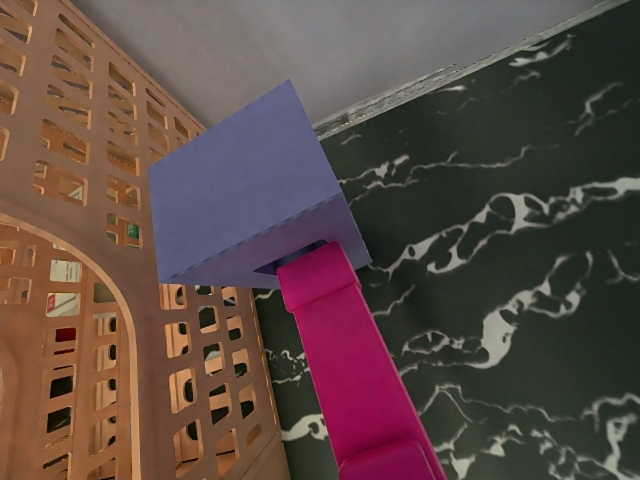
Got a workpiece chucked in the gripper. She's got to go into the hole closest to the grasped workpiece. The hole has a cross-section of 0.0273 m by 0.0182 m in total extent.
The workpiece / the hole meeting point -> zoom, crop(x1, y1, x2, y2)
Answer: crop(100, 100, 480, 480)
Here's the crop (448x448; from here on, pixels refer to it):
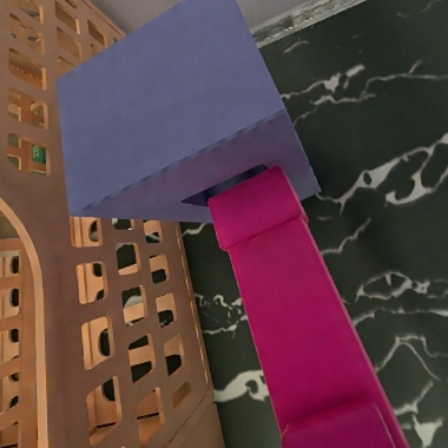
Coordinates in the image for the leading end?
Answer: (250, 188)
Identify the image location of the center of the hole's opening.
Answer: (231, 188)
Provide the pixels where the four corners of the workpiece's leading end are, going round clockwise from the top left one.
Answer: (204, 198), (278, 162), (289, 179), (227, 210)
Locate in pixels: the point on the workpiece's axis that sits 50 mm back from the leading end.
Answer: (322, 386)
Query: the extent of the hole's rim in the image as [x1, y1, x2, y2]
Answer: [178, 163, 277, 207]
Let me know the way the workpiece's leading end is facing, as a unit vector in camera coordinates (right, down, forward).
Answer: [-0.33, -0.81, 0.48]
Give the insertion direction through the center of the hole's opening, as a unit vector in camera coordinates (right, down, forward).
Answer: [-0.34, -0.88, 0.33]
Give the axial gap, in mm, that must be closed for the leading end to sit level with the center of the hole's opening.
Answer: 2.1 mm
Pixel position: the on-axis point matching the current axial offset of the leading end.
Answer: (233, 194)
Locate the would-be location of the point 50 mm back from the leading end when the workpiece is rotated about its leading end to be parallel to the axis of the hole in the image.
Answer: (316, 373)
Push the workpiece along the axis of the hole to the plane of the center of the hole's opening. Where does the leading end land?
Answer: (247, 182)
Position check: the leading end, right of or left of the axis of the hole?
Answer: Right
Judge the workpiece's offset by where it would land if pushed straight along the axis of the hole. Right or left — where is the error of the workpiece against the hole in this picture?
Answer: Right
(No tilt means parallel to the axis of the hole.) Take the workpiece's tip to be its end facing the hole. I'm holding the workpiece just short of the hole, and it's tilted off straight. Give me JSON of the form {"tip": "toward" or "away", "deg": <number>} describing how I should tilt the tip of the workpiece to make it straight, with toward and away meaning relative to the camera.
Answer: {"tip": "toward", "deg": 9}
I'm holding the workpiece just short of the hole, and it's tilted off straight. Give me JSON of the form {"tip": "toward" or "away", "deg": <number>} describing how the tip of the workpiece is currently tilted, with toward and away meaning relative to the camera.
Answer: {"tip": "away", "deg": 9}
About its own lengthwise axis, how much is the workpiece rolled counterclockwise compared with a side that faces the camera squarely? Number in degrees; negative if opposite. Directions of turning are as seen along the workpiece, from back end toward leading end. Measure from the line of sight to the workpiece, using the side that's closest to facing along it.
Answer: 13
